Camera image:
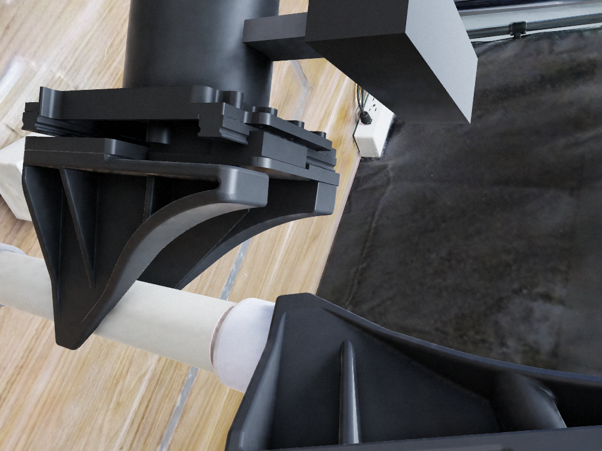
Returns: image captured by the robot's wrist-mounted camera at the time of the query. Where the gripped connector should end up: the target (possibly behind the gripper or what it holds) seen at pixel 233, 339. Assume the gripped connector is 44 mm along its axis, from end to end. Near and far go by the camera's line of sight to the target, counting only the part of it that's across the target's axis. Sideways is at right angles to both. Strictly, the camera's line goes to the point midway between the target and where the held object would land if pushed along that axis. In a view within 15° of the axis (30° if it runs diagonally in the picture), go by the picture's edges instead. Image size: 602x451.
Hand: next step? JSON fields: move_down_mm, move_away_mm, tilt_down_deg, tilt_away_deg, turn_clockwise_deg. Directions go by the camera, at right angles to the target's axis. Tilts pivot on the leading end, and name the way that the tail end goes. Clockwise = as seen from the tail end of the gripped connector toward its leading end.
{"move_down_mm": 0.2, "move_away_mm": -3.4, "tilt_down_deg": -2, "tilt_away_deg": 1, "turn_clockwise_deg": 0}
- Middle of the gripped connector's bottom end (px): (242, 341)
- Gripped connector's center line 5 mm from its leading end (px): (252, 344)
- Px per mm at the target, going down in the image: 2.8
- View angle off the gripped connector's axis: 56.1 deg
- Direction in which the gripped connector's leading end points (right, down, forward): [-0.86, -0.12, 0.50]
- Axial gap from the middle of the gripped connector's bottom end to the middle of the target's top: 1.6 mm
